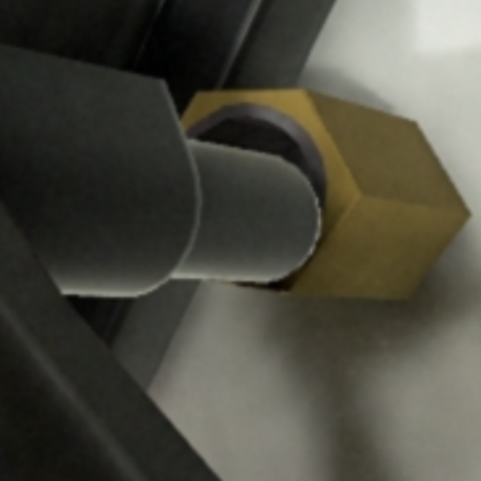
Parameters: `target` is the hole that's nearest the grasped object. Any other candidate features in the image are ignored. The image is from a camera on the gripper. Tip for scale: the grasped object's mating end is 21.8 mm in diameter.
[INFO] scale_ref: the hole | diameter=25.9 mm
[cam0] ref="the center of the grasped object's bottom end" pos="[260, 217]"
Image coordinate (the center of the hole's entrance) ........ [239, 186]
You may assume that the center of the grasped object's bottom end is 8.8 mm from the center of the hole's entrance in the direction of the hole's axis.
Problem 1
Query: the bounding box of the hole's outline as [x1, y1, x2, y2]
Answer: [176, 117, 311, 257]
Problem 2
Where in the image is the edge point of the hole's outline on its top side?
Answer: [248, 116]
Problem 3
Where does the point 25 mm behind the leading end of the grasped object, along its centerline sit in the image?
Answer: [160, 205]
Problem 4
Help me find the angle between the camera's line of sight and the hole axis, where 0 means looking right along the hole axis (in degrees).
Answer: 31
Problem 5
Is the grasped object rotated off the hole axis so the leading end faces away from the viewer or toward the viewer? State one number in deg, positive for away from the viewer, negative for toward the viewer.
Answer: -4
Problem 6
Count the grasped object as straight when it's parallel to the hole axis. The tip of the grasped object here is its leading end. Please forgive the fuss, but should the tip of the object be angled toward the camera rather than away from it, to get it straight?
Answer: No
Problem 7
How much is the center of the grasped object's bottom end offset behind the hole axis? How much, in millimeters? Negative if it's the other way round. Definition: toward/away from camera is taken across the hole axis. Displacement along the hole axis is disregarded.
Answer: -9.6
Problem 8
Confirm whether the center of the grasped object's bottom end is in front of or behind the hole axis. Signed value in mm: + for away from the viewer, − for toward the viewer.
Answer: -9.6
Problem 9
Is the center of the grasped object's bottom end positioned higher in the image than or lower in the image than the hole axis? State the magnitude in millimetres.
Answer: 4.9 mm lower
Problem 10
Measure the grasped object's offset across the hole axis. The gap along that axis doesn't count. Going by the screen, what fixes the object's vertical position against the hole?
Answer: Bring it higher
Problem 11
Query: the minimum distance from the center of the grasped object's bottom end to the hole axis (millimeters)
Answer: 10.7
